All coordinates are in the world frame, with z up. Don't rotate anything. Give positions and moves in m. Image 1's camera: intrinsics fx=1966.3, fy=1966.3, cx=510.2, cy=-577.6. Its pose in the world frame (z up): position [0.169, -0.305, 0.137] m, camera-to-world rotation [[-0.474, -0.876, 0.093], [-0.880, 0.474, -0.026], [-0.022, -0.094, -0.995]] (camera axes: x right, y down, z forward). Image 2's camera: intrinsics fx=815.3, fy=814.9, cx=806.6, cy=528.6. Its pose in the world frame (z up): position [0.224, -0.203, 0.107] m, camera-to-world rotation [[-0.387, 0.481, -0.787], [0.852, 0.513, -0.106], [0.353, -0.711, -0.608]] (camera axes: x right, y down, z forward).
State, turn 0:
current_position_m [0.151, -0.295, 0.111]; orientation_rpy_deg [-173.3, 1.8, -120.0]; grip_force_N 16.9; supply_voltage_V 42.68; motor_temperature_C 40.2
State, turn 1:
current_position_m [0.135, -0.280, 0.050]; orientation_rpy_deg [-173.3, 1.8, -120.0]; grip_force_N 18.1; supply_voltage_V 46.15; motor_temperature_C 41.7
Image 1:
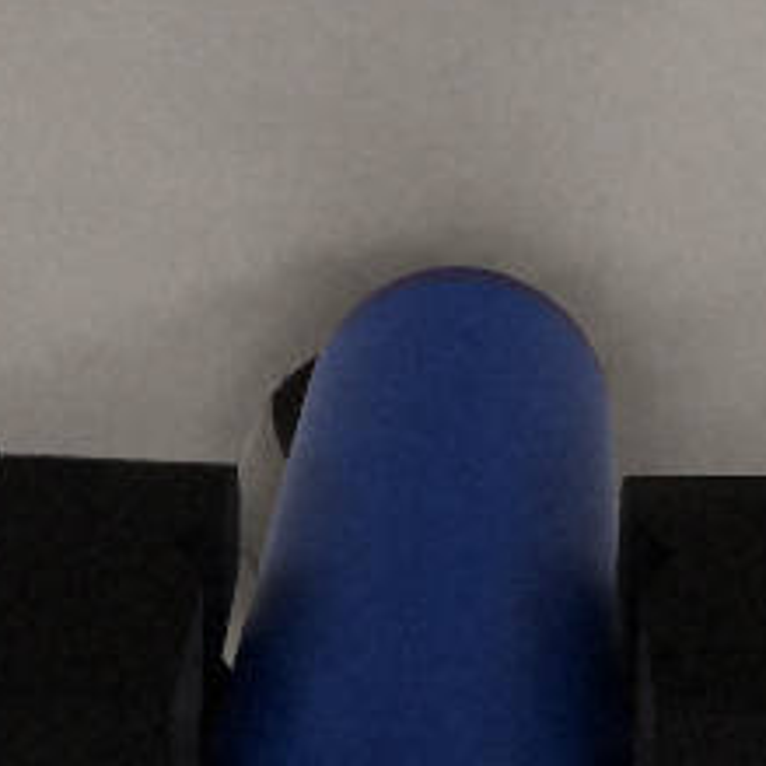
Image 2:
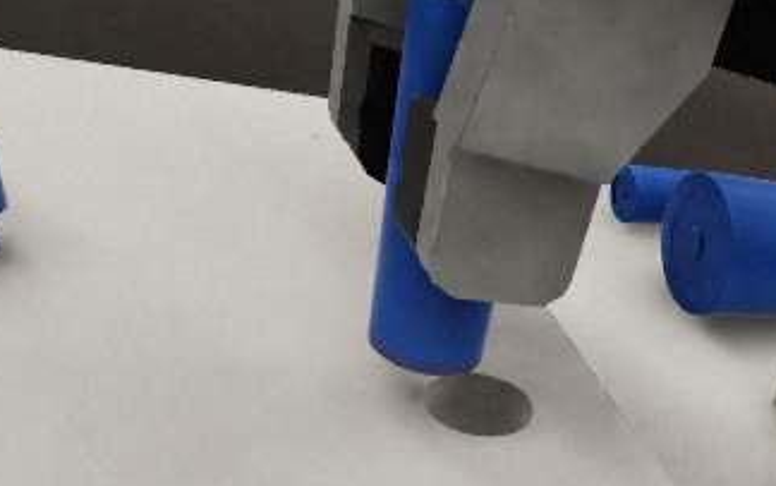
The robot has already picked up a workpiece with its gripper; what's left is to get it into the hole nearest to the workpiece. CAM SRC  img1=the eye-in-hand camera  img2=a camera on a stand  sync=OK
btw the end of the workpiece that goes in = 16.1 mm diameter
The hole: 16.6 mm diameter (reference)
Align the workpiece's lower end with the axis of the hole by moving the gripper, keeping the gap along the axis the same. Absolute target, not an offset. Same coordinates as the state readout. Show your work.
Now at [0.135, -0.280, 0.050]
Move by [-0.004, 0.007, 0.000]
x: 0.135 - 0.004 = 0.131
y: -0.280 + 0.007 = -0.273
z: 0.050 + 0.000 = 0.050
Final answer: [0.131, -0.273, 0.050]
